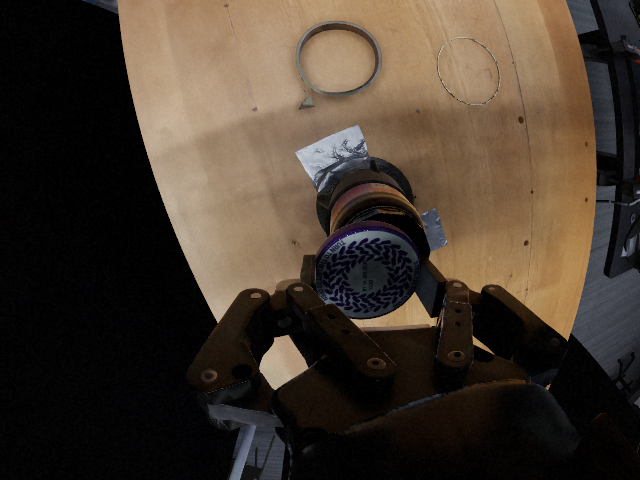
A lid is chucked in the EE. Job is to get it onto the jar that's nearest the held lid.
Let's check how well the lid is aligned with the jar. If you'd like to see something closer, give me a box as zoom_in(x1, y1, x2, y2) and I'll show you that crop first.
zoom_in(190, 100, 450, 360)
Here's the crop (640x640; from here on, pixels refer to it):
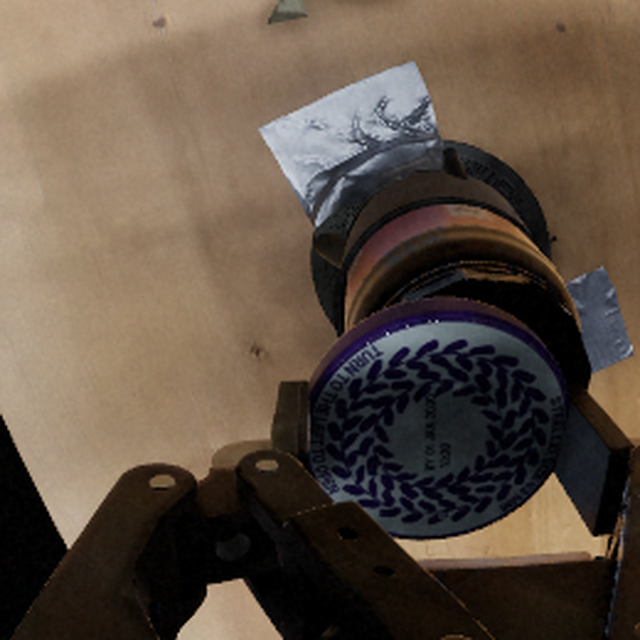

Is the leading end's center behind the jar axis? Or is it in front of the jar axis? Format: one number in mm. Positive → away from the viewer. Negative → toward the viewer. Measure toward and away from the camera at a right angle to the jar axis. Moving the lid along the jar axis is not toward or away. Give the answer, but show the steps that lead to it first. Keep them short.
Leading end at (433, 418), jar at (479, 390)
Gap along the axis ≈ 4.8 mm
Pushed straight on, it lands at (431, 409)
Its miss has a component of 4.5 px away from the viewer
Scale that way ≈ 3.48 px/mm
Offset = 4.5 / 3.48 = 1.3 mm
=> 1.3

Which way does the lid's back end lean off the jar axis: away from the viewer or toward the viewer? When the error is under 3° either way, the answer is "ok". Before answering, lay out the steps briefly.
If it were straight, the lid would be seen about 28° from end-on
It's seen about 34° from end-on
Its back end leans 34 - 28 = 6° away from the viewer, so its leading end points toward the viewer
=> Away

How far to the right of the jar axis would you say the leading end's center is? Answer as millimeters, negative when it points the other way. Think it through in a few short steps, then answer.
Leading end at (433, 418), jar at (479, 390)
Gap along the axis ≈ 4.8 mm
Pushed straight on, it lands at (431, 409)
Its miss has a component of 51.5 px to the left
Scale that way ≈ 3.91 px/mm
Offset = 51.5 / 3.91 = 13.2 mm
=> -13.2

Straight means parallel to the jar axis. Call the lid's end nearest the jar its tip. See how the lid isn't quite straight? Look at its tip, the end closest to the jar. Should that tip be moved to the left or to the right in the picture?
Right

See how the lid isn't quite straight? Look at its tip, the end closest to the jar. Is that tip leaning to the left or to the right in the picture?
Left

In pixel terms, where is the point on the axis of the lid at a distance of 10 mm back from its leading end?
(439, 440)

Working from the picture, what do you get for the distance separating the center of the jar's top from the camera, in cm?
17.5 cm
